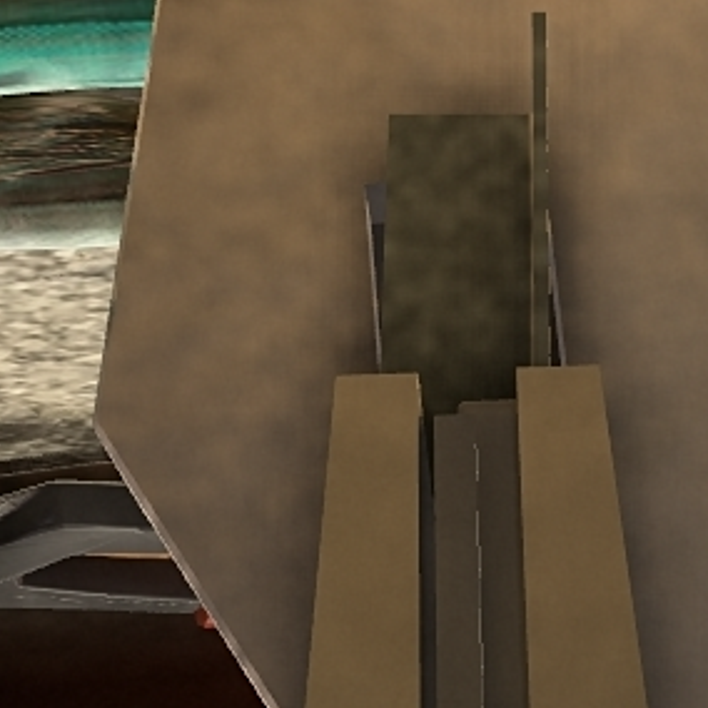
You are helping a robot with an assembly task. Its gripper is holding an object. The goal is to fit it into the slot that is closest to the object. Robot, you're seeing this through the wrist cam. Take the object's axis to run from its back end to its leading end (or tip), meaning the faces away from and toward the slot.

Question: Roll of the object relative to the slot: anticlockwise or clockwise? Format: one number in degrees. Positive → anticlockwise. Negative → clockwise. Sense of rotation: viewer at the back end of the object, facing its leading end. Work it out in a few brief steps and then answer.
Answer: Across its leading end, its midline runs from (382,311) to (549,312)
Matched to the slot, that would run from (383,319) to (548,304)
So it's rolled about 6° clockwise
Answer: -6
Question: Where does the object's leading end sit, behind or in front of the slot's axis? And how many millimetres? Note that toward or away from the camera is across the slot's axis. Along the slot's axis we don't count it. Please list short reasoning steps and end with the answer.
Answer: Leading end at (465,311), slot at (474,388)
Gap along the axis ≈ 7.5 mm
Pushed straight in, it lands at (468,350)
Its miss has a component of 37.5 px away from the viewer
Scale that way ≈ 16.69 px/mm
Offset = 37.5 / 16.69 = 2.2 mm
Answer: behind, 2.2 mm
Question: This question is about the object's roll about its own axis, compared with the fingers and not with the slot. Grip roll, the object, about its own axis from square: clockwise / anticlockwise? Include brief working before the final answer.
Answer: Across its leading end, its midline runs from (382,311) to (549,312)
Square in the fingers, that would run from (382,314) to (549,309)
So it's rolled about 2° clockwise
Answer: clockwise
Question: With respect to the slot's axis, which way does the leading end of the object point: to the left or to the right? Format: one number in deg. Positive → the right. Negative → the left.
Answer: 0
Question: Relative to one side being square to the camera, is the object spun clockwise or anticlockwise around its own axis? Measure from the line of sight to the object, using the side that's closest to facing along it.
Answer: clockwise
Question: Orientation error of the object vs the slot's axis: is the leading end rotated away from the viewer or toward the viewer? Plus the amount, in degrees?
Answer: toward, 8°
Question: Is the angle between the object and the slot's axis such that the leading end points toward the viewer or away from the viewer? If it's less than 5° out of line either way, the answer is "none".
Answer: toward
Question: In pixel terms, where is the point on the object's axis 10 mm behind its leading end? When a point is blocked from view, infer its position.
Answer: (459,228)
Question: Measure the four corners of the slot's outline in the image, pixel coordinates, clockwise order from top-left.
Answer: (364,184), (543,168), (595,611), (398,628)
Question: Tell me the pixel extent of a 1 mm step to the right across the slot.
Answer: 17.1
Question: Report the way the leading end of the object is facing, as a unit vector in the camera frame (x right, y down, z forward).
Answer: [0.07, 0.60, 0.80]
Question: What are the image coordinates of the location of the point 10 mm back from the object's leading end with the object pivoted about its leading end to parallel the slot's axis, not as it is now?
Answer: (461,253)
